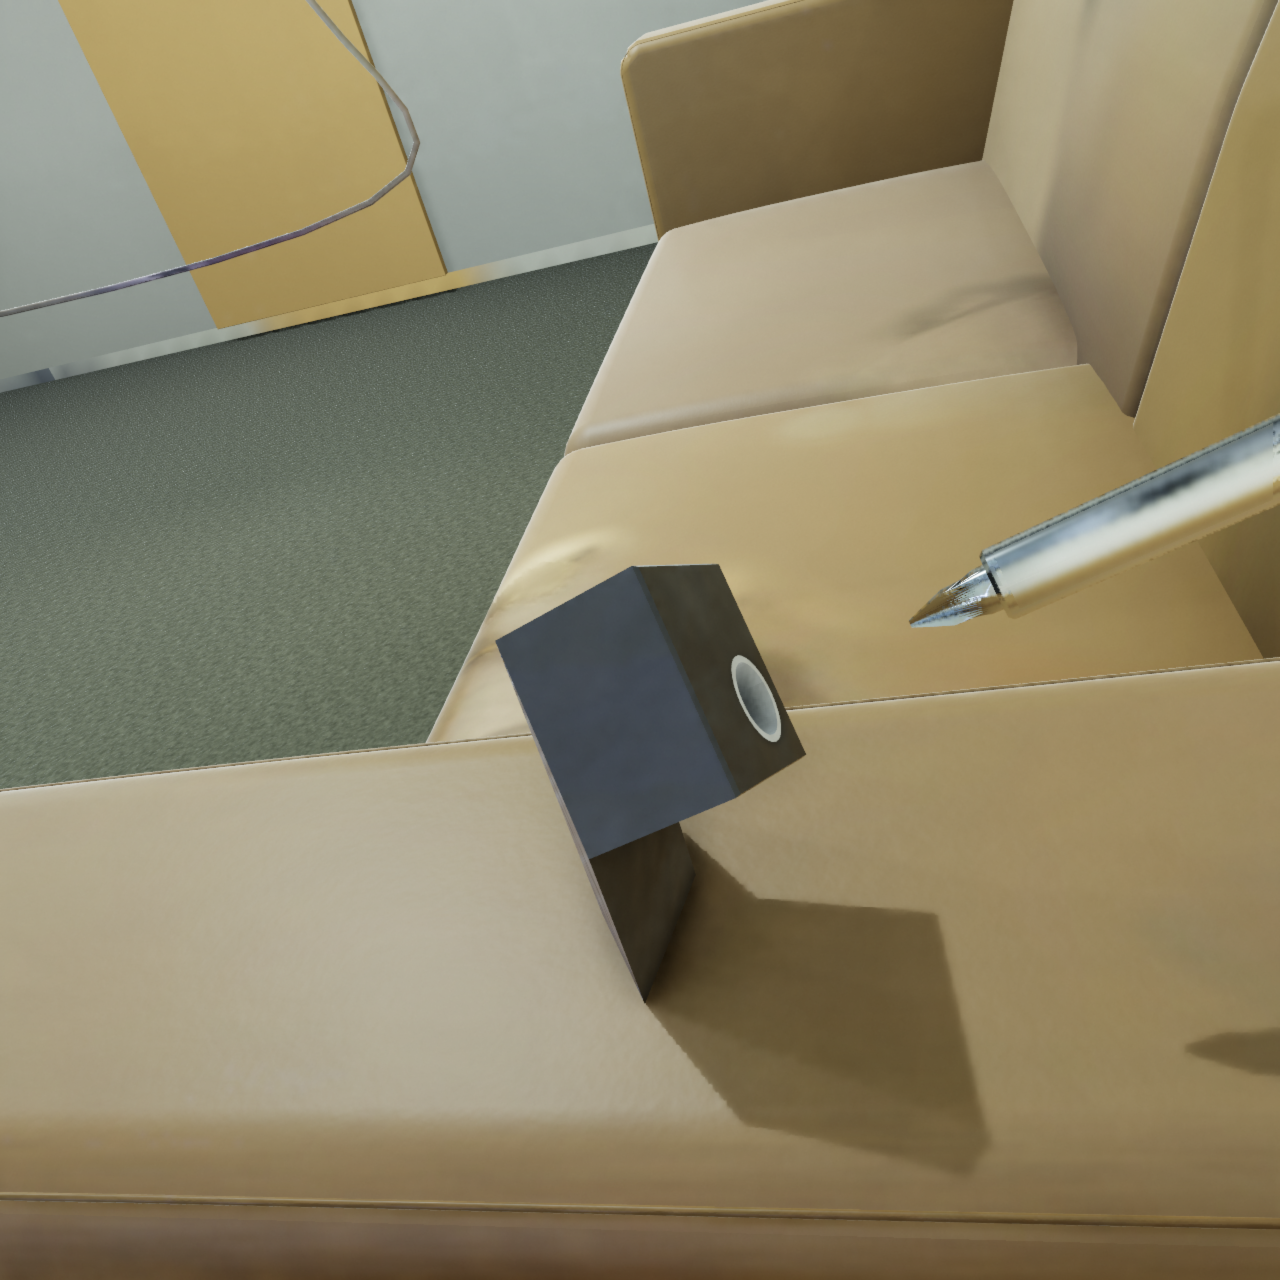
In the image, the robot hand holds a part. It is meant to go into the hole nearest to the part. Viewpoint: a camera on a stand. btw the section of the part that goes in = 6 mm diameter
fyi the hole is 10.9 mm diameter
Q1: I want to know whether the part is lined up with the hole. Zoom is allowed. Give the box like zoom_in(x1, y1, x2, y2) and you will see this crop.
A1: zoom_in(640, 270, 1280, 910)
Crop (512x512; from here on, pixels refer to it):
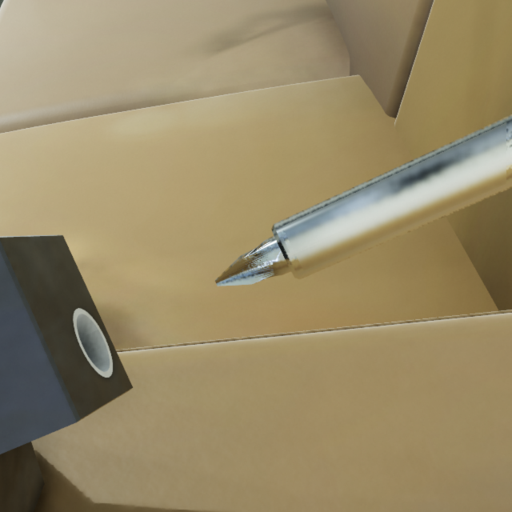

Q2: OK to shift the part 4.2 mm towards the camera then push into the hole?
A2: Not yet. That move goes the wrong way. Swing the part's rear end 5° towards the camera, pivoting on its leading end. Move the part 4.2 mm away from the camera. Then push it straight in.

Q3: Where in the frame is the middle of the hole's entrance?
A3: (93, 342)

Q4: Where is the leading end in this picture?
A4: (216, 283)

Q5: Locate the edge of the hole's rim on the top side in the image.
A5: (80, 313)

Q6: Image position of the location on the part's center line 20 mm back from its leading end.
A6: (340, 227)

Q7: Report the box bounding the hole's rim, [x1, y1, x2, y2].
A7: [76, 313, 109, 371]

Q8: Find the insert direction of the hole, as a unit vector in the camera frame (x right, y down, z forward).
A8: [-0.81, 0.41, 0.41]

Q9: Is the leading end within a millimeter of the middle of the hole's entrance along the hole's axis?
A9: No

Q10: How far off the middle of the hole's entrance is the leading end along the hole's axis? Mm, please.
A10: 24.4 mm

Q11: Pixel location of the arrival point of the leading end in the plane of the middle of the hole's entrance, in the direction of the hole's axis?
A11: (84, 343)

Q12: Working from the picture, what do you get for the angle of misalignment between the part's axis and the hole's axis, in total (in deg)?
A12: 5
